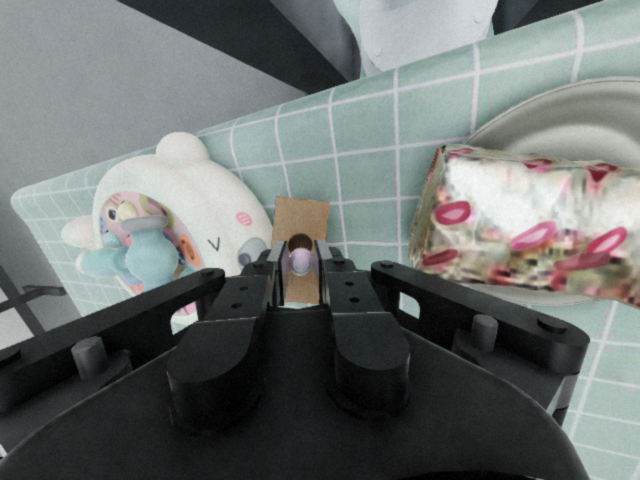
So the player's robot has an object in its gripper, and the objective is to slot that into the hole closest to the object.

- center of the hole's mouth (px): (300, 246)
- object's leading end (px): (301, 259)
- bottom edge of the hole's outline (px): (300, 259)
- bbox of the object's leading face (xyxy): [288, 247, 313, 272]
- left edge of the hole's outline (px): (286, 246)
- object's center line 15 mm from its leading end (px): (301, 262)
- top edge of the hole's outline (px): (300, 233)
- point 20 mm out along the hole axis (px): (300, 248)
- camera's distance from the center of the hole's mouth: 16.8 cm
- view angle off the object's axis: 6 degrees

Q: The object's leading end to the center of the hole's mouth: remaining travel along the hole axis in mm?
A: Unclear from nearly end-on: probably 6 to 24 mm. A side view would help.
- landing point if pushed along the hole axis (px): (300, 257)
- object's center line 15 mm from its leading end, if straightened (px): (301, 262)

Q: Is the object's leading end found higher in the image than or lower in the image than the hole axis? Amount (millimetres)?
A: lower, 8 mm

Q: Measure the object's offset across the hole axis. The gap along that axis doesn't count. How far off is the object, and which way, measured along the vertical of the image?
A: 8 mm toward the bottom

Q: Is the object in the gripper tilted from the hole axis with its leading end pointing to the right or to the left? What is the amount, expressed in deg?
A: 0 degrees
